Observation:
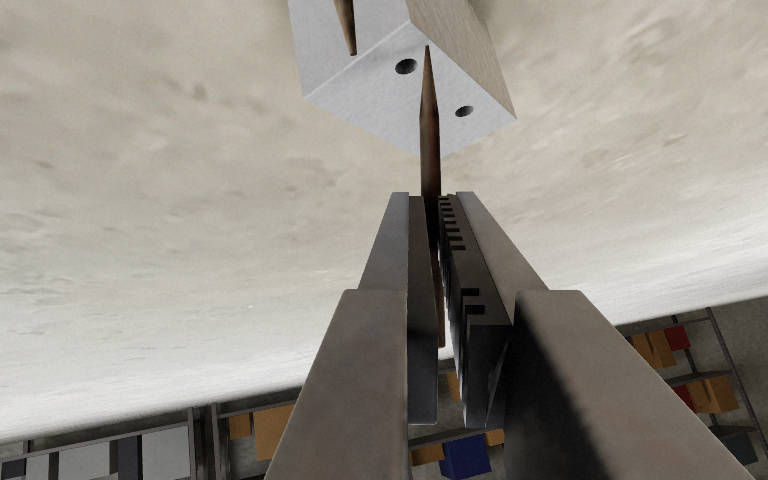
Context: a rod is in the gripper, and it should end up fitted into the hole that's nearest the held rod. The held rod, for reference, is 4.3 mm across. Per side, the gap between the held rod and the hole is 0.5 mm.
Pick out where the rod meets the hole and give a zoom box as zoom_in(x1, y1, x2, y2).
zoom_in(330, 0, 540, 210)
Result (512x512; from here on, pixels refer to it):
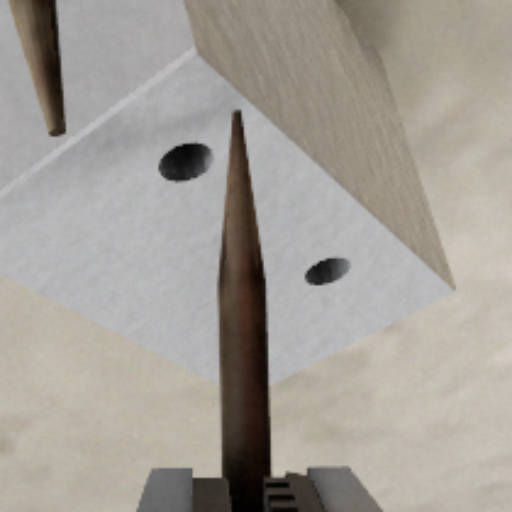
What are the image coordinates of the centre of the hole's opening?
[186, 162]
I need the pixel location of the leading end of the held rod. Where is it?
[237, 112]
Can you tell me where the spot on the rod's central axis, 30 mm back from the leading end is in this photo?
[245, 441]
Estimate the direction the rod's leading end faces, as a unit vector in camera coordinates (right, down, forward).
[-0.02, -1.00, 0.08]
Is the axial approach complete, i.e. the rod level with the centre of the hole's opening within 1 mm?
yes
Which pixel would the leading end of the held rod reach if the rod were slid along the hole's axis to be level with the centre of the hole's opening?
[235, 108]
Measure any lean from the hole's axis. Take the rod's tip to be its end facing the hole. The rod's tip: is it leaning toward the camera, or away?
toward
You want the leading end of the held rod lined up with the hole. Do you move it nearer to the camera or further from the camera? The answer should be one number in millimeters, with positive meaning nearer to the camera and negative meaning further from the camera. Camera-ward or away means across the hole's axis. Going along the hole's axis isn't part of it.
-5.0
